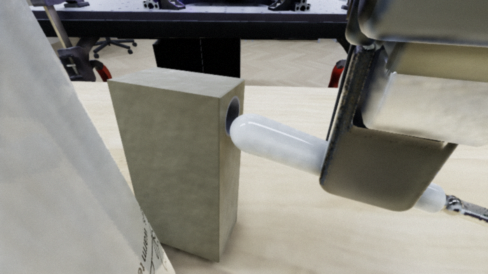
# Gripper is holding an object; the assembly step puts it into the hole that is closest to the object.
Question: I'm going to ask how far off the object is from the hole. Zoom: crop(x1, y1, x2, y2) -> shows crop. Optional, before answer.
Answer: crop(180, 50, 370, 240)
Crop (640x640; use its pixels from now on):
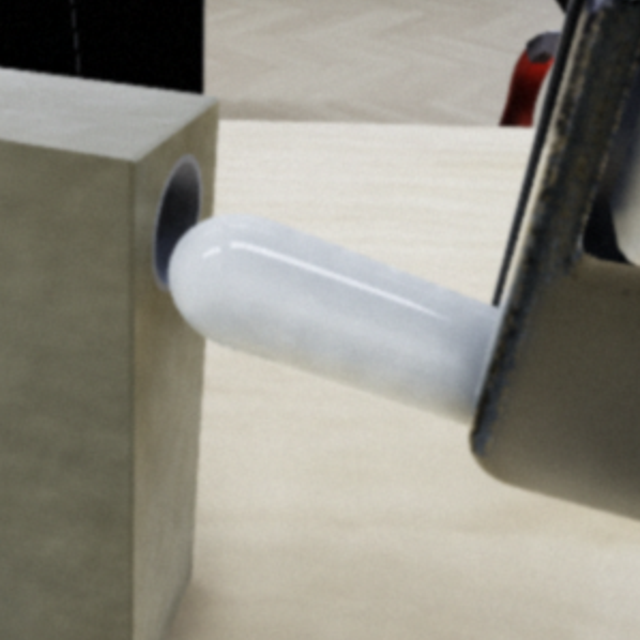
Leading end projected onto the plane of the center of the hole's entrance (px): [147, 250]
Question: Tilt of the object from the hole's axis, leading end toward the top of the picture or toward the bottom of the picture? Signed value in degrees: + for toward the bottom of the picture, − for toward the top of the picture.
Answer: -8.6
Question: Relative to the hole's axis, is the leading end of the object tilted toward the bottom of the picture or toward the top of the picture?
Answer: Up
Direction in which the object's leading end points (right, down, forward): [-0.92, -0.33, 0.22]
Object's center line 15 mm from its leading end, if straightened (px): [325, 284]
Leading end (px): [174, 255]
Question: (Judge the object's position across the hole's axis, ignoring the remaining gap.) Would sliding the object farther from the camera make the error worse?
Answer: No
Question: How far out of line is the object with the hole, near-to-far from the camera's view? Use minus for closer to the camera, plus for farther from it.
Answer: -8.6 mm
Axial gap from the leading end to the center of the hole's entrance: 2.8 mm
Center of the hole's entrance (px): [179, 223]
